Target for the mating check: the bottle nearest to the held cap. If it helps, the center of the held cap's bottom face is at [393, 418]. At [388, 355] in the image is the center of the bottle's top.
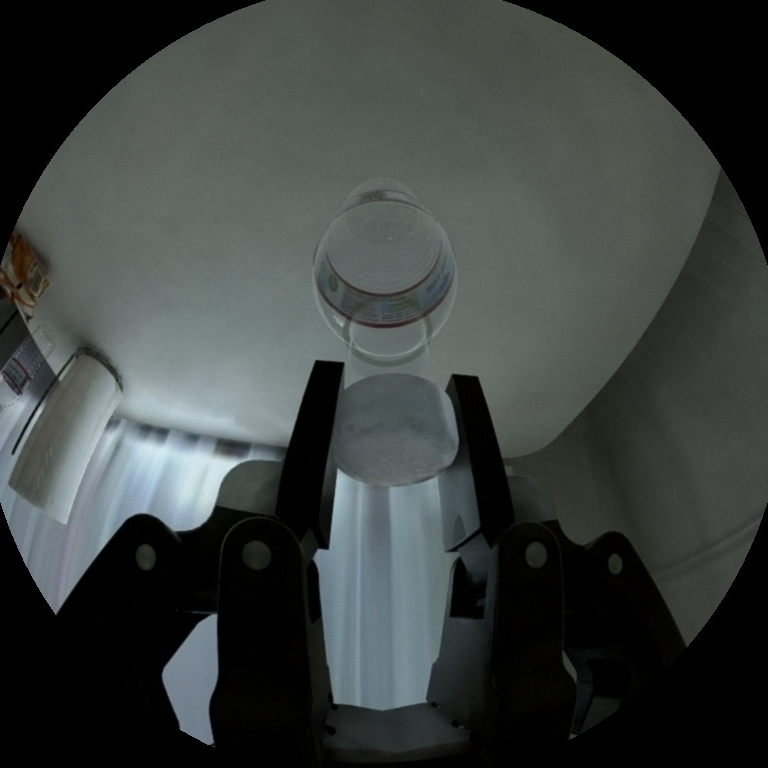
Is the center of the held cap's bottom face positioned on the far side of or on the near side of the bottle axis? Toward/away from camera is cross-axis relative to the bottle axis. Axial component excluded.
far side
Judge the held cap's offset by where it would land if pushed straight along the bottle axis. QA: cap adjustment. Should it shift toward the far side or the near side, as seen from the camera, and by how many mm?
Near side, 2 mm
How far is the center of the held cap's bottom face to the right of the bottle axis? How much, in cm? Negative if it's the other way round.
0.0
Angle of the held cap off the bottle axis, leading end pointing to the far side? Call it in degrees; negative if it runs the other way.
5.1
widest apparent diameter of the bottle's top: 80 px
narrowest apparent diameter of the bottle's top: 60 px
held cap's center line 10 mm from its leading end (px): [393, 453]
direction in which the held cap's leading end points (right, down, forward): [0.00, -0.67, 0.74]
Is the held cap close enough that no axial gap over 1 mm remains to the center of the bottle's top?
no
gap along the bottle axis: 2.0 cm
